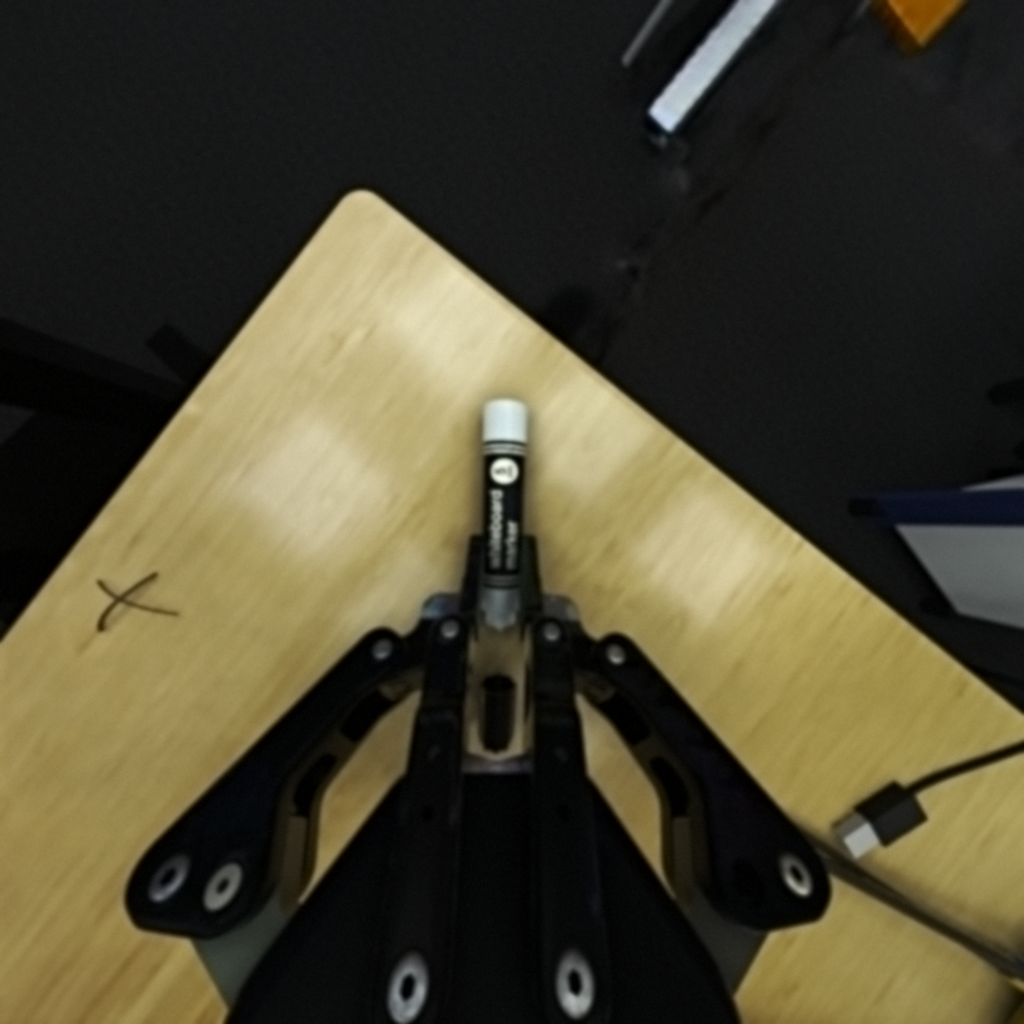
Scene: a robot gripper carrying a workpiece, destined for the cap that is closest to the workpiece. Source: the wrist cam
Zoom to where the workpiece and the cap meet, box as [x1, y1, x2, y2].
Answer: [420, 510, 650, 740]
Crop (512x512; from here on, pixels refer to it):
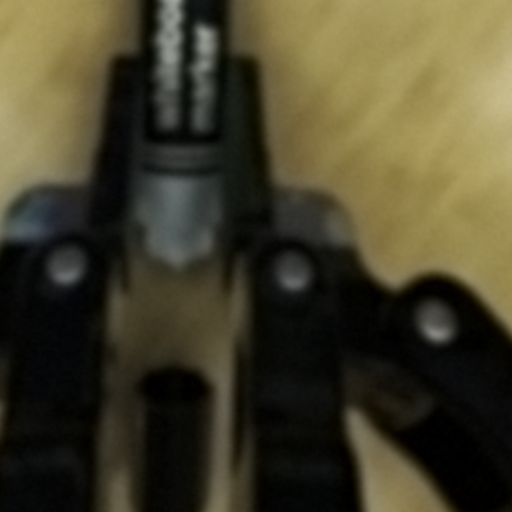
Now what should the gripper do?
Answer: Move the workpiece 1.5 mm toward the camera. Then guide it straight in.
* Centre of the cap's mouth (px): (173, 386)
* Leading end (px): (177, 268)
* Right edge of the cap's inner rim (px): (207, 387)
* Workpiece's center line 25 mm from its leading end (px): (181, 144)
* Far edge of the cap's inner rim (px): (174, 367)
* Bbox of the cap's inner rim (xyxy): [140, 367, 207, 407]
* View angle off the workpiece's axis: 66 degrees
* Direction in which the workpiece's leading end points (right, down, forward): [-0.03, 1.00, 0.03]
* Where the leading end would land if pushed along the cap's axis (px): (173, 382)
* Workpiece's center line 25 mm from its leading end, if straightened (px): (182, 144)
